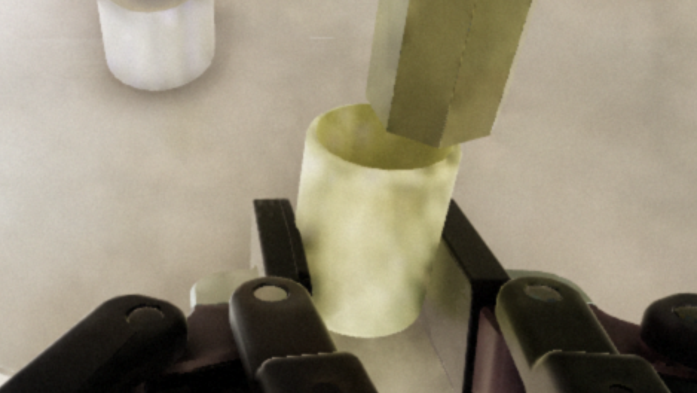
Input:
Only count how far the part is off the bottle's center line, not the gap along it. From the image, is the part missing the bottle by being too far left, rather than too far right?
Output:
Yes
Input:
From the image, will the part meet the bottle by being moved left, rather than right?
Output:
No
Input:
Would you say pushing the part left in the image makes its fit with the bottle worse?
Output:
Yes
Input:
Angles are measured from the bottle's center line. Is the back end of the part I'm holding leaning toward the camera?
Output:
Yes.
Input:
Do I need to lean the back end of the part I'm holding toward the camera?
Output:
No.
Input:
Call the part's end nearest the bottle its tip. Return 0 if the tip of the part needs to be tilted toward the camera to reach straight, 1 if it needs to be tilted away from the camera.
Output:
0
